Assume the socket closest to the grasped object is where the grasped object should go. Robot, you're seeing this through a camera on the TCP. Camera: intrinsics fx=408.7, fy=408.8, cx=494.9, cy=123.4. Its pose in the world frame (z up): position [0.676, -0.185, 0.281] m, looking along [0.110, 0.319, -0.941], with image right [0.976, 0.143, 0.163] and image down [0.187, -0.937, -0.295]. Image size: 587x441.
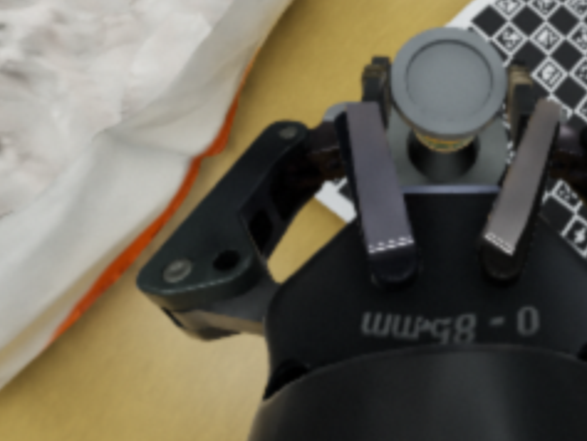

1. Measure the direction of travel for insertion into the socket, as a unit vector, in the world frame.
[0.00, 0.00, -1.00]
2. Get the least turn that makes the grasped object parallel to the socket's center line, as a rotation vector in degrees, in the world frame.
[0, 1, 0]
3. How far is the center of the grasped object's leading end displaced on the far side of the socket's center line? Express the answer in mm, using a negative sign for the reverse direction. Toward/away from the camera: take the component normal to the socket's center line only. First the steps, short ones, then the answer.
Bottom at [445, 120], socket at [443, 144]
Gap along the axis ≈ 2.0 mm
Pushed straight in, it lands at [445, 121]
Its miss has a component of 23.4 px to the far side
Scale that way ≈ 1.78 px/mm
Offset = 23.4 / 1.78 = 13.1 mm
=> 13.1
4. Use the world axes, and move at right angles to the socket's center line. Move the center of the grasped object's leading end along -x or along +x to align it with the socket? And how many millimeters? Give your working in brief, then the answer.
Move right ≈ 1.0 mm, along [1.00, 0.02, 0.00]
Move to the far side ≈ -13.1 mm, along [-0.02, 1.00, 0.00]
x: 1.0 × 1.0 + -13.1 × -0.02 = 1.3 mm
=> +x, 1.3 mm
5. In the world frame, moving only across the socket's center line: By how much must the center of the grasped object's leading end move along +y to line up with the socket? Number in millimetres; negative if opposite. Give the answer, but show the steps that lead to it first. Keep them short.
Move right ≈ 1.0 mm, along [1.00, 0.02, 0.00]
Move to the far side ≈ -13.1 mm, along [-0.02, 1.00, 0.00]
y: 1.0 × 0.02 + -13.1 × 1.0 = -13.1 mm
=> -13.1
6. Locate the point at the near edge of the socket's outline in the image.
[437, 180]
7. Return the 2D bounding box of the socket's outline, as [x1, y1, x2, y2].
[406, 110, 479, 180]
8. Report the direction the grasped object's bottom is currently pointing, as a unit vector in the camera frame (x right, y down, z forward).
[-0.14, 0.30, 0.94]
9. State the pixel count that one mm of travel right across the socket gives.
1.9
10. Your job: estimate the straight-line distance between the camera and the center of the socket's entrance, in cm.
22.0 cm
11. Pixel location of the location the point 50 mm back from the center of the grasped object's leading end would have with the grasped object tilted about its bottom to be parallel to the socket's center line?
[451, 84]
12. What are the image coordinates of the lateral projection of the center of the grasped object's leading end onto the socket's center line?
[443, 143]
